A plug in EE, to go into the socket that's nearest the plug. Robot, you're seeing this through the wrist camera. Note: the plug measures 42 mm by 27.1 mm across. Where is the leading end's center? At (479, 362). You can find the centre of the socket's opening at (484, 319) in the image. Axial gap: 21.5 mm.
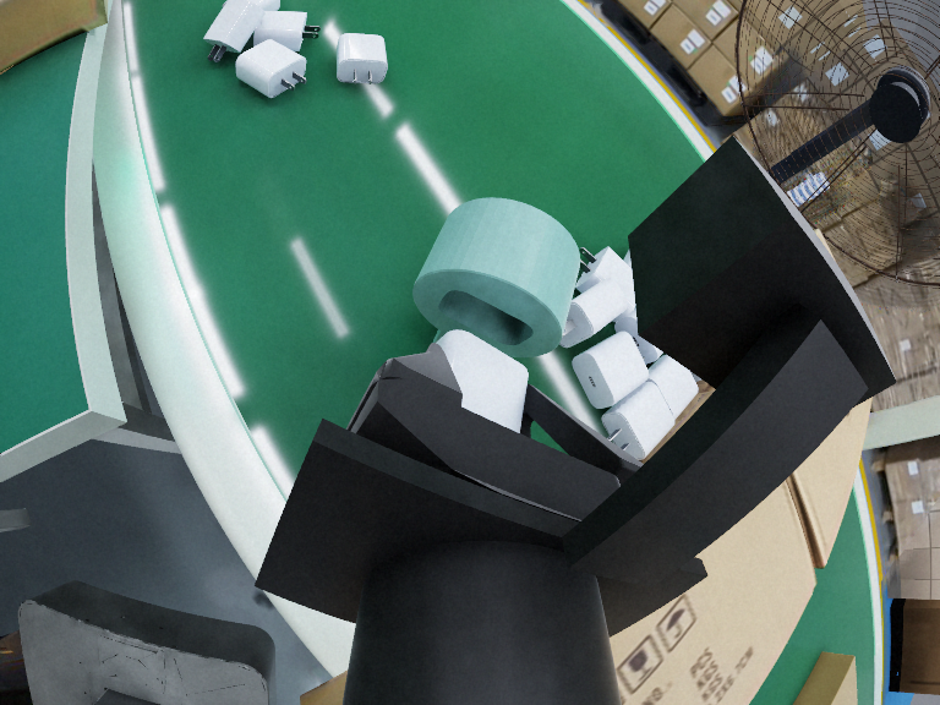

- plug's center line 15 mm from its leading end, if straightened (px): (468, 393)
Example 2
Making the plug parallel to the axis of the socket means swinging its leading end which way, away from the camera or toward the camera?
toward
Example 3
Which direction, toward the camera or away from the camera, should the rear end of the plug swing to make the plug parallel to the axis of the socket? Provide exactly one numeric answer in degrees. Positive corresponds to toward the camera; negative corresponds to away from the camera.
-16
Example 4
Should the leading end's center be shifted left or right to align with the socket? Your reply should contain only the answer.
left
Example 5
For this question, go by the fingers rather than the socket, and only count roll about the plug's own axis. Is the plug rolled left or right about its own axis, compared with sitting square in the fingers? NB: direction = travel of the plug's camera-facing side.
right
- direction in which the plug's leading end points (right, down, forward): [0.20, -0.75, 0.63]
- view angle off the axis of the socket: 63 degrees
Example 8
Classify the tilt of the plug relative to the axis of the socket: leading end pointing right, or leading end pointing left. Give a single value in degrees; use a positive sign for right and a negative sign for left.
-5
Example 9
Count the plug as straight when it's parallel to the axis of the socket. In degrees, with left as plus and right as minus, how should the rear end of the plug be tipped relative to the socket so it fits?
+5°
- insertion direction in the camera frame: [0.32, -0.87, 0.38]
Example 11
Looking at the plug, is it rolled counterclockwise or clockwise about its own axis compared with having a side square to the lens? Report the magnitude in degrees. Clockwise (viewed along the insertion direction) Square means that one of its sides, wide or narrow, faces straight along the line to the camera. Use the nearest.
26 degrees clockwise
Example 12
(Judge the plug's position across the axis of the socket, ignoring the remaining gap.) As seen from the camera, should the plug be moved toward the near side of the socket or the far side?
far
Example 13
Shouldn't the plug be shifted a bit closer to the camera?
No
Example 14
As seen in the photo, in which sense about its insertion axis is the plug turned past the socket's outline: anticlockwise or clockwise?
clockwise
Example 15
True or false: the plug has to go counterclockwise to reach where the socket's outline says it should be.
True.
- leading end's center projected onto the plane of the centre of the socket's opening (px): (494, 321)
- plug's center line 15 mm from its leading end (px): (472, 390)
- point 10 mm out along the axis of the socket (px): (478, 338)
